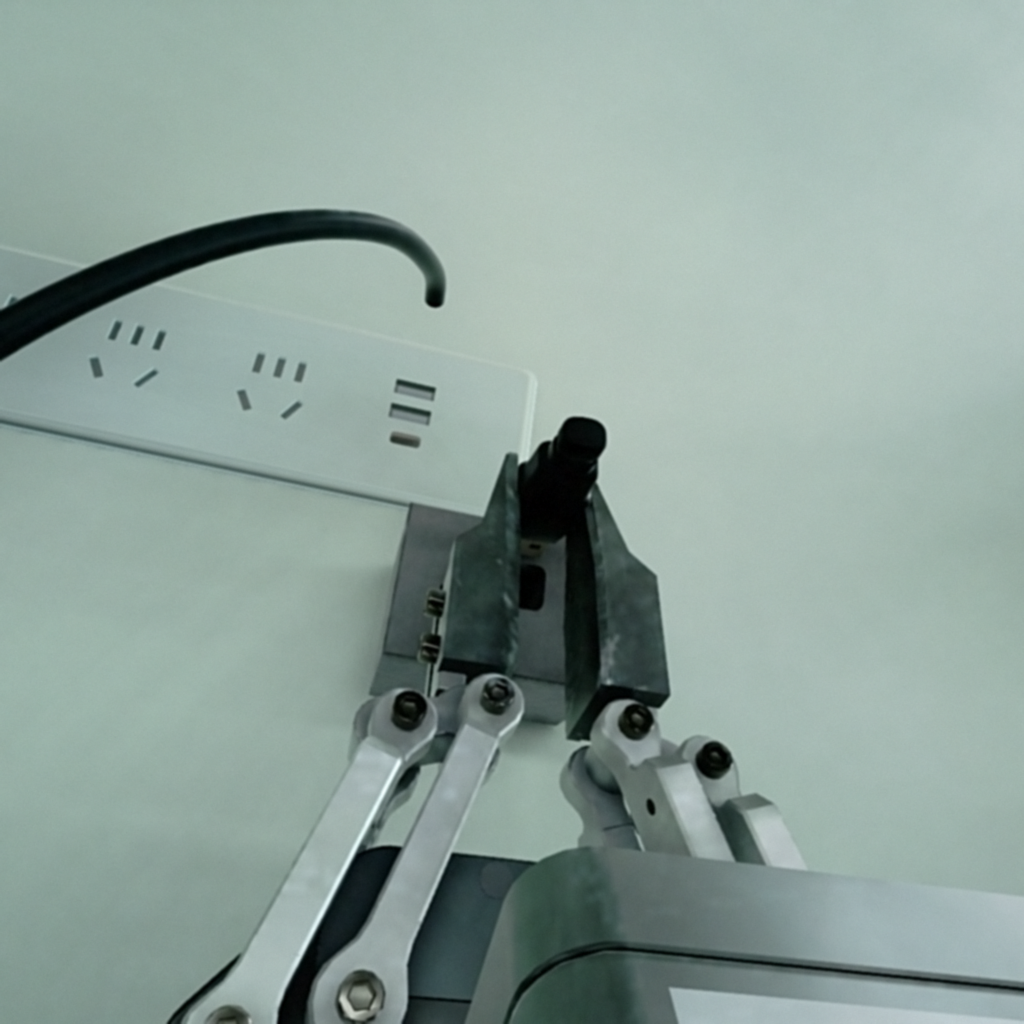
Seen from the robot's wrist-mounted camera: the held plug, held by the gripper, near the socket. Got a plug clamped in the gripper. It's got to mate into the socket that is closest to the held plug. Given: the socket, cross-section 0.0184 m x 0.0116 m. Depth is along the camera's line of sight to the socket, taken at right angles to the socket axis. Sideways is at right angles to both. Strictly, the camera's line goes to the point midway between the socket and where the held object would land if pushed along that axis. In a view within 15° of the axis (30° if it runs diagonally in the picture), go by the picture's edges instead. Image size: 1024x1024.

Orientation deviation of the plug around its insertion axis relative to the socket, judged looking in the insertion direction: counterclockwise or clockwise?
counterclockwise
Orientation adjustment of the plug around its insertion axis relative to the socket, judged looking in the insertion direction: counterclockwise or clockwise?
clockwise
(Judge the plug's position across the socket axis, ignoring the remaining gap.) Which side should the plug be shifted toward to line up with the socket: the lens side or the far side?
the lens side
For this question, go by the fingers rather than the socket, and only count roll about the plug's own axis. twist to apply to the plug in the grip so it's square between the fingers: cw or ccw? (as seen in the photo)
cw
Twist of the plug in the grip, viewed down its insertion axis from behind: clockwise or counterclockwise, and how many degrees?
Counterclockwise 2°
